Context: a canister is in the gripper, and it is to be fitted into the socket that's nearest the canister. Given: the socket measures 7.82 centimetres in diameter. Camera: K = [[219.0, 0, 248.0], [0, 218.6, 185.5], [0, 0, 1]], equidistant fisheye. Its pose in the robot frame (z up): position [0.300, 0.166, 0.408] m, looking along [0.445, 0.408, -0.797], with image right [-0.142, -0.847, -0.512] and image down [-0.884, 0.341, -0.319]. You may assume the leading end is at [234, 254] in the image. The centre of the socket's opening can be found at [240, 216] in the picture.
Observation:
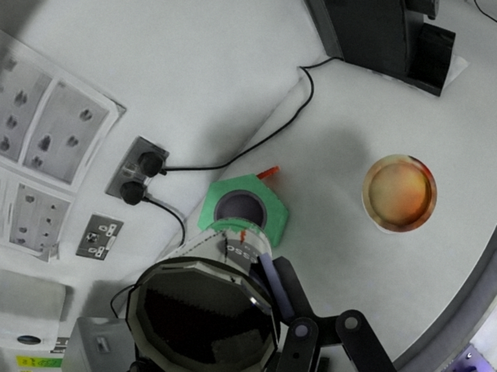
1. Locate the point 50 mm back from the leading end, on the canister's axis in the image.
[225, 273]
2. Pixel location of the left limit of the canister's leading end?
[197, 252]
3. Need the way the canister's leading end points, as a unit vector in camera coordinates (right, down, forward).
[0.06, 0.01, 1.00]
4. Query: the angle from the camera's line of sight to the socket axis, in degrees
4°
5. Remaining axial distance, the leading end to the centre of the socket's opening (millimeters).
Can't tell exactly from nearly end-on: probably 113 to 150 mm. A side view would help.
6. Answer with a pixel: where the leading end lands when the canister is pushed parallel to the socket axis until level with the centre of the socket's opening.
[242, 237]
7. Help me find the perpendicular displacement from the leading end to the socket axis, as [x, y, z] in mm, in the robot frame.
[32.3, -6.7, 9.5]
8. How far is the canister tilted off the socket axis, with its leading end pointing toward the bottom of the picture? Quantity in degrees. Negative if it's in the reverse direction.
-6
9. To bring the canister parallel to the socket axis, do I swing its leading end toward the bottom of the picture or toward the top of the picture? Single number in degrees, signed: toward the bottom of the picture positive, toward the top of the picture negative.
6
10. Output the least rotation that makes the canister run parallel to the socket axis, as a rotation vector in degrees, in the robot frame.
[3, 4, 3]
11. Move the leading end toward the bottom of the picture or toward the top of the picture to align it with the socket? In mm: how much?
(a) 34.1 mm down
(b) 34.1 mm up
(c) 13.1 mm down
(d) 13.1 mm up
b
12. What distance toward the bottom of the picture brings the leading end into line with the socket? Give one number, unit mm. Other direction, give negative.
-34.1
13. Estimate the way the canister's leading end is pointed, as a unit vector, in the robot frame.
[0.42, 0.36, -0.83]
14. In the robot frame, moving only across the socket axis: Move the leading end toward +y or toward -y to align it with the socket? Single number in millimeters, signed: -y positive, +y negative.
6.7
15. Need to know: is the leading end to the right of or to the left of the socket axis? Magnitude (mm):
Right, 3.8 mm
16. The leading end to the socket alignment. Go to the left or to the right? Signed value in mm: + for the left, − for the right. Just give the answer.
3.8
